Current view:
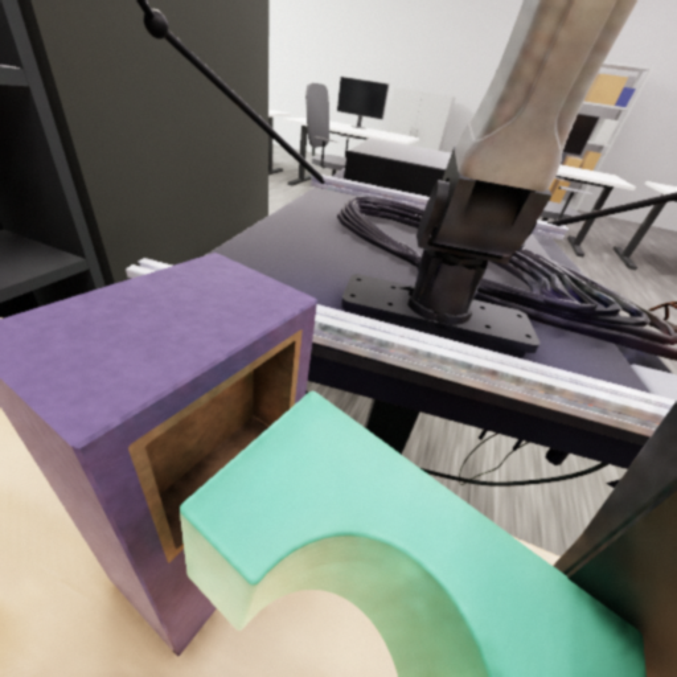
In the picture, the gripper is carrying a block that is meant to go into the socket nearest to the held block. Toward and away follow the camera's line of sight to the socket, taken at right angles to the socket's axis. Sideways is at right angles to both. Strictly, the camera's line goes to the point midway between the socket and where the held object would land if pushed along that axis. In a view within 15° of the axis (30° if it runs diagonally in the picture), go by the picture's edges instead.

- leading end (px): (250, 478)
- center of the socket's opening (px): (238, 441)
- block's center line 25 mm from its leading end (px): (334, 555)
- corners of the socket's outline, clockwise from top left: (144, 445), (295, 339), (286, 438), (176, 550)
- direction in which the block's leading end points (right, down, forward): [-0.80, -0.52, 0.30]
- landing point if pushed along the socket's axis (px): (224, 459)

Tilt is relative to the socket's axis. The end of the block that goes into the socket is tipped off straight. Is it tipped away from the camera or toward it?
toward

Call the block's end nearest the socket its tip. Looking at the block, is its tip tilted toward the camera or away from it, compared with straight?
toward

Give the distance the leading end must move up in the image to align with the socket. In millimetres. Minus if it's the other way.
+5.1

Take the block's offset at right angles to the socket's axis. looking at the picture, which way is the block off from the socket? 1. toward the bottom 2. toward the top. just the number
1

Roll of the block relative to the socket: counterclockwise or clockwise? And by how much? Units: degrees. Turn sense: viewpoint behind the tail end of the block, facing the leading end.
1 degree counterclockwise

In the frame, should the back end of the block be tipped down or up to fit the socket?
up

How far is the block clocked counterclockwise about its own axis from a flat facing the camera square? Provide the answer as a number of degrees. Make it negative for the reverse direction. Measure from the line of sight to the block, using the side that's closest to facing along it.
-22
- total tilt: 7 degrees
